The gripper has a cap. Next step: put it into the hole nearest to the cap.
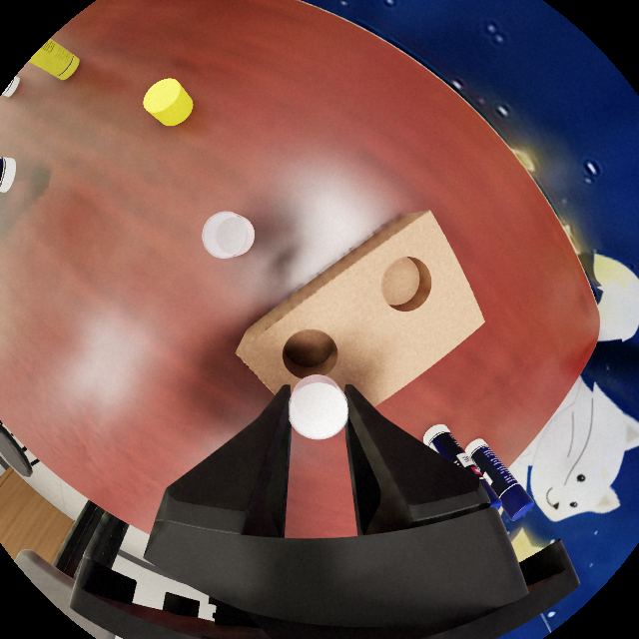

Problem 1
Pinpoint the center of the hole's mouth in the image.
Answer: [310, 355]
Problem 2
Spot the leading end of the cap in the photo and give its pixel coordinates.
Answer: [316, 399]
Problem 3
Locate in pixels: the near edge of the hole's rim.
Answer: [306, 329]
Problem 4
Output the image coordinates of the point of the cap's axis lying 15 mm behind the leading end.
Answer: [317, 406]
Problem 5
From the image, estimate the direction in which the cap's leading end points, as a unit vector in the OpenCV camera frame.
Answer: [-0.04, 0.10, 0.99]
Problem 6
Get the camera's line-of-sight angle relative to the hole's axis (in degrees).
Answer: 24
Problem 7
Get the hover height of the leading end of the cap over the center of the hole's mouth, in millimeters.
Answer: 14.1
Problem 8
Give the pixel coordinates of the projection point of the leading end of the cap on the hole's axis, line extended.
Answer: [312, 367]
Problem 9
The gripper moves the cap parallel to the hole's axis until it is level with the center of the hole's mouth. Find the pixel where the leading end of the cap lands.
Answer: [314, 385]
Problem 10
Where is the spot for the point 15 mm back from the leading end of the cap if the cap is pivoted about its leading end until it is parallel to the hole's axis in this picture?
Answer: [319, 417]
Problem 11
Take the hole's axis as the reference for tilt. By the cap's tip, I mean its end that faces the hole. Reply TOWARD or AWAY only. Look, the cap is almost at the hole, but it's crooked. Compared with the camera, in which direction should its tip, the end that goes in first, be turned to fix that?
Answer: TOWARD
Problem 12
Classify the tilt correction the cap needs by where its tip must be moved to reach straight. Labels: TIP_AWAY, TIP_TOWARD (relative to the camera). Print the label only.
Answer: TIP_TOWARD
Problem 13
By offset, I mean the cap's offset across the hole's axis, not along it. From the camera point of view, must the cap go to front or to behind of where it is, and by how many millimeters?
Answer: To front, 18.0 mm
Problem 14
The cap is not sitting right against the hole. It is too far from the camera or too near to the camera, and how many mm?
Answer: Too far from the camera, by 18.0 mm.
